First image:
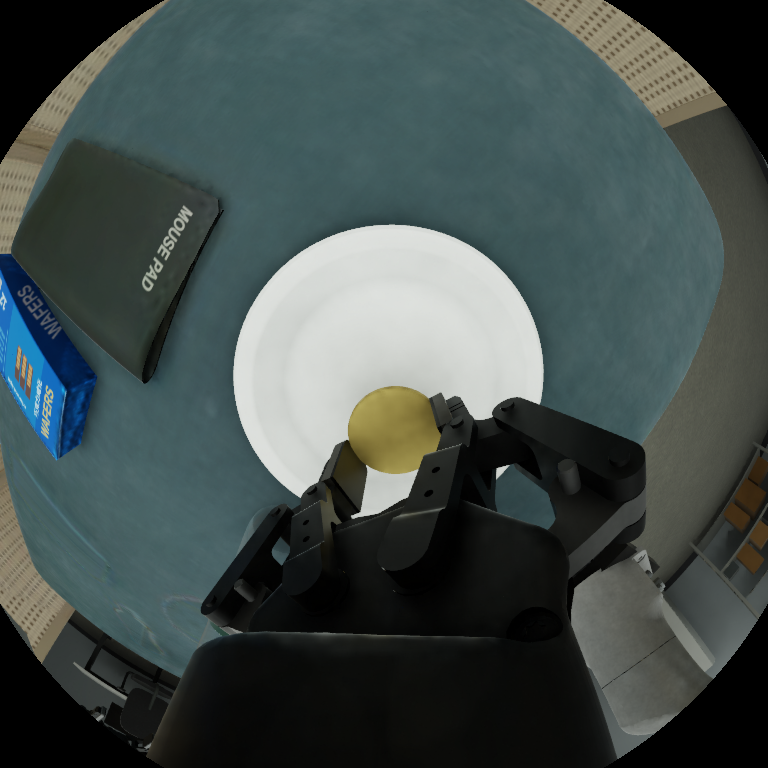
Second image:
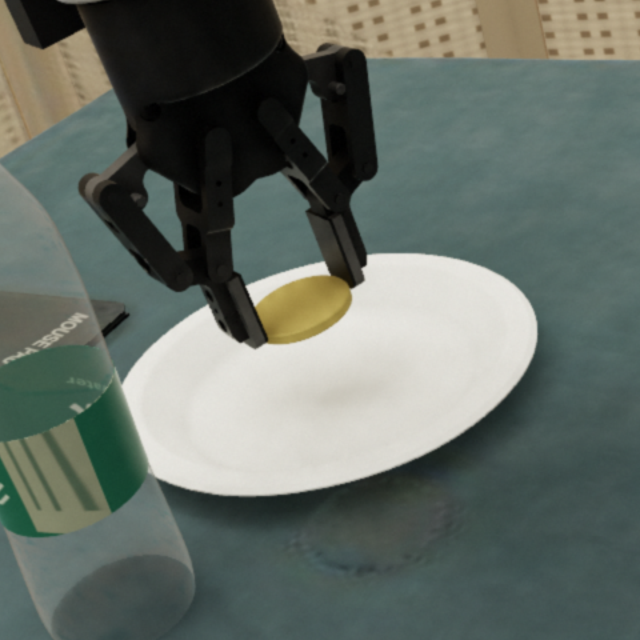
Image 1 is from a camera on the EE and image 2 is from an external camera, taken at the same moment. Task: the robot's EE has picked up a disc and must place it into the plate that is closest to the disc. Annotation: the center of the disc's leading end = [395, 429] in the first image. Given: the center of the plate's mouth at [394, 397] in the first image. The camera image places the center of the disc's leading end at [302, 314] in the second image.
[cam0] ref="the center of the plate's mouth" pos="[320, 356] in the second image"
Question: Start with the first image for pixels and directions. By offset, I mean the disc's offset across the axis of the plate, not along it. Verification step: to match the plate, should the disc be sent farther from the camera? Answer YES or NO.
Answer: NO
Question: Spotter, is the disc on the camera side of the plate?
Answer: No
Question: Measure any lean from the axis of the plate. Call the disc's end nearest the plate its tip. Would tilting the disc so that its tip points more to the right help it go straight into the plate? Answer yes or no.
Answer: no
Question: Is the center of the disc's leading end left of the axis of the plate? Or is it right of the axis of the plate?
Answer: Left
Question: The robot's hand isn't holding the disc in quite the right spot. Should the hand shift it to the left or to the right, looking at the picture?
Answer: It should shift it to the right.
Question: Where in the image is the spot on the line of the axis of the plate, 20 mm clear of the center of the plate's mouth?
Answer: [398, 409]
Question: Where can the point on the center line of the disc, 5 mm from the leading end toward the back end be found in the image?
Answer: [395, 434]
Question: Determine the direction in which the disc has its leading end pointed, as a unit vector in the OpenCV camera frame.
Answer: [0.05, -0.30, 0.95]
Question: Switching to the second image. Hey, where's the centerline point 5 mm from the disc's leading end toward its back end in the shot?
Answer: [298, 305]
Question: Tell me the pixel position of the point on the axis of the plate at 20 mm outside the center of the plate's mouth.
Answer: [310, 320]
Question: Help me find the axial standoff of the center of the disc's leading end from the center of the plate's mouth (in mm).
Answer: 28.3
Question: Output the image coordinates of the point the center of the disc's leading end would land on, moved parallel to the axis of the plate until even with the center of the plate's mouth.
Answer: [317, 365]
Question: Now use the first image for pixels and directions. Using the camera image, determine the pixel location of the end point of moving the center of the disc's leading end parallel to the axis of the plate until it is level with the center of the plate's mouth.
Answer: [391, 410]
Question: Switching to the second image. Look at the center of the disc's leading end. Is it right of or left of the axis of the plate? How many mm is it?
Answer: 2.9 mm left
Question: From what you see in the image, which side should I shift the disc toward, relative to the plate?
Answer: The right
